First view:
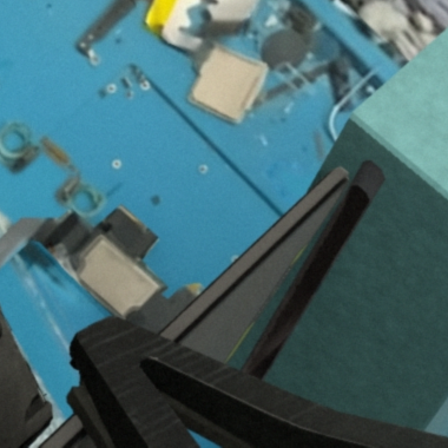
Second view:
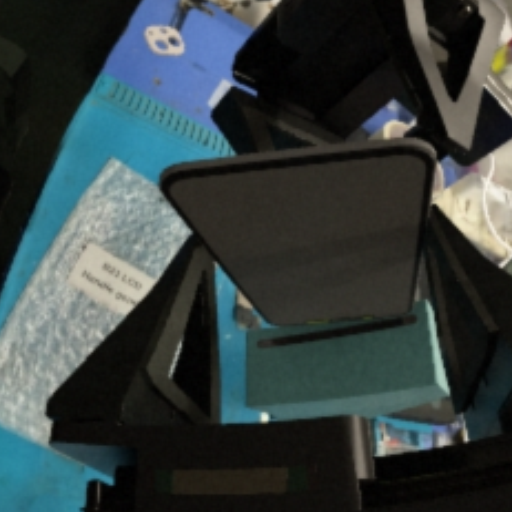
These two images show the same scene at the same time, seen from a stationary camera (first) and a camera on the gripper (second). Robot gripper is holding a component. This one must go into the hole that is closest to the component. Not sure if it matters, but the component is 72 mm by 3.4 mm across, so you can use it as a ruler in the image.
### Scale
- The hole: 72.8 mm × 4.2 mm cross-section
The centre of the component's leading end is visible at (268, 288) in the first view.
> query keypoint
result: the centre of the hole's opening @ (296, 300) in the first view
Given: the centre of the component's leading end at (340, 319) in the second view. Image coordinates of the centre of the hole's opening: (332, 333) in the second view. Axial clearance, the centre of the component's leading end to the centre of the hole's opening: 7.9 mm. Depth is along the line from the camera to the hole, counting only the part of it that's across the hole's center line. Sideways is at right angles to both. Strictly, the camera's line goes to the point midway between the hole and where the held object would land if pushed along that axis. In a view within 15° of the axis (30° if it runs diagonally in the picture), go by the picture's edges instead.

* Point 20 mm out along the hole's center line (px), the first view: (235, 358)
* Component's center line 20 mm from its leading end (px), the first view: (221, 334)
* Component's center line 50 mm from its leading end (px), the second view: (329, 286)
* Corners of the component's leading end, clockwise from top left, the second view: (278, 320), (402, 309), (403, 316), (278, 327)
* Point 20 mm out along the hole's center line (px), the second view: (318, 322)
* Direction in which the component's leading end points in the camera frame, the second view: [0.12, 0.52, 0.84]
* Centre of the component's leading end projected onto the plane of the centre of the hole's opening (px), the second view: (345, 323)
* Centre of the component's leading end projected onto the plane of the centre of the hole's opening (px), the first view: (292, 266)

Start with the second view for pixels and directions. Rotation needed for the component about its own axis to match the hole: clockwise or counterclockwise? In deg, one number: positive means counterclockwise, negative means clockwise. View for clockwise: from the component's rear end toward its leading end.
+0.3

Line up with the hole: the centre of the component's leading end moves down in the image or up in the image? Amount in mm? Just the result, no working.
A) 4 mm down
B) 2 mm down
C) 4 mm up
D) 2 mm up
A

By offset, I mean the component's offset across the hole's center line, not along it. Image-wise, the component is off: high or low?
High

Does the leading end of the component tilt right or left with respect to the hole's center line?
Left

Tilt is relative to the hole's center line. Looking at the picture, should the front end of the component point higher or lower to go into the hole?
lower

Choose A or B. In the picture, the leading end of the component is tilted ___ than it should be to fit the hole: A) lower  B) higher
B
